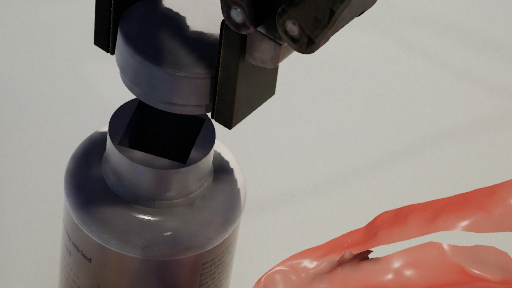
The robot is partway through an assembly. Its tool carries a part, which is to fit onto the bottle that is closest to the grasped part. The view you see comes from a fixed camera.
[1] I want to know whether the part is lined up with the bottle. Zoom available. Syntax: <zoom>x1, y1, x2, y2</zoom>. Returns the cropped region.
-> <zoom>40, 0, 300, 260</zoom>
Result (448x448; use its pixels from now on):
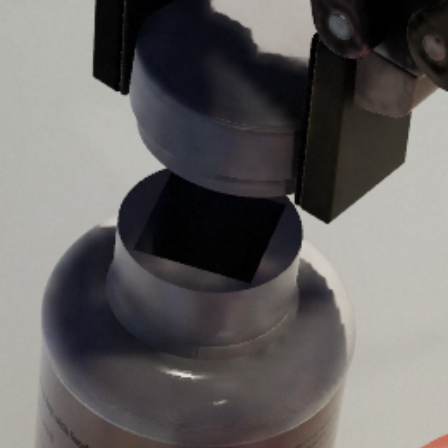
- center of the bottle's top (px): (210, 226)
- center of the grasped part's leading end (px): (243, 127)
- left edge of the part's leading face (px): (136, 110)
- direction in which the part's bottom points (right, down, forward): [-0.17, 0.75, 0.64]
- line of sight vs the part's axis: 52 deg
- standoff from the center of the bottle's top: 1.8 cm
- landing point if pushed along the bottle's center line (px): (233, 204)
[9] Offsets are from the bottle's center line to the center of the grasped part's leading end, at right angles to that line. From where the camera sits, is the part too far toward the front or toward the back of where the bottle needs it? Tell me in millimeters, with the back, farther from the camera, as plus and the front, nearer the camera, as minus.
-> +6 mm
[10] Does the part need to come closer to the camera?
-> Yes.
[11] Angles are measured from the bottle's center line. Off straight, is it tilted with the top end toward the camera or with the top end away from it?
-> Top away
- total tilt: 5 deg
